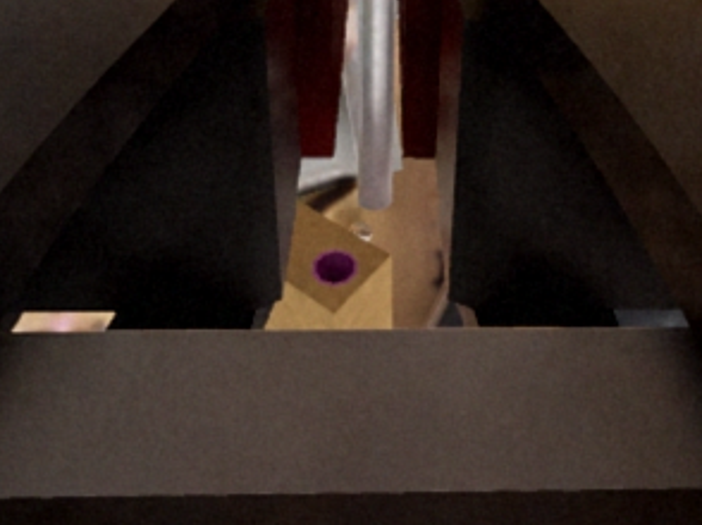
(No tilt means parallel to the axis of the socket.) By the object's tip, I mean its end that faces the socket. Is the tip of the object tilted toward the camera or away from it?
toward

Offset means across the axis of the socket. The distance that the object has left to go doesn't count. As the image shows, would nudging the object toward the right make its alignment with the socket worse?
Yes

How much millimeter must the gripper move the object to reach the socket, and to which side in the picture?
8.3 mm to the left

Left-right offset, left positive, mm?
-8.3 mm
